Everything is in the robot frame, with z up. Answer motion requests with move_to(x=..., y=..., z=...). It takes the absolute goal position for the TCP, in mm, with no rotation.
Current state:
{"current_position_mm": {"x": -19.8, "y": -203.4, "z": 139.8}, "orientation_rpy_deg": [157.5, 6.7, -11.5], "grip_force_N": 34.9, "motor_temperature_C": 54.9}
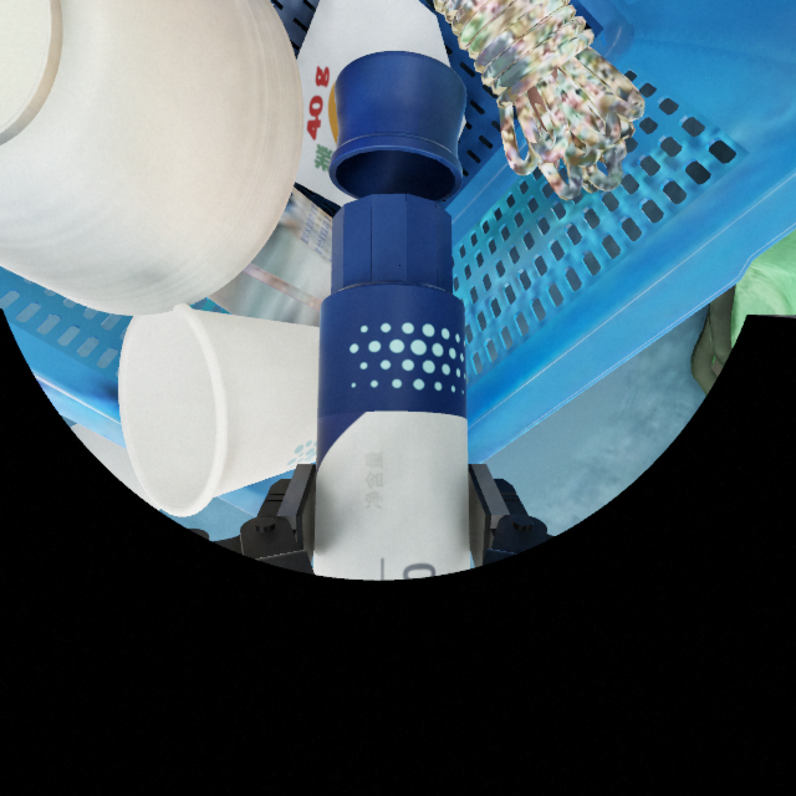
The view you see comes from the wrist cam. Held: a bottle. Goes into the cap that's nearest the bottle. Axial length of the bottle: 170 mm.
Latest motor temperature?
54.9 C
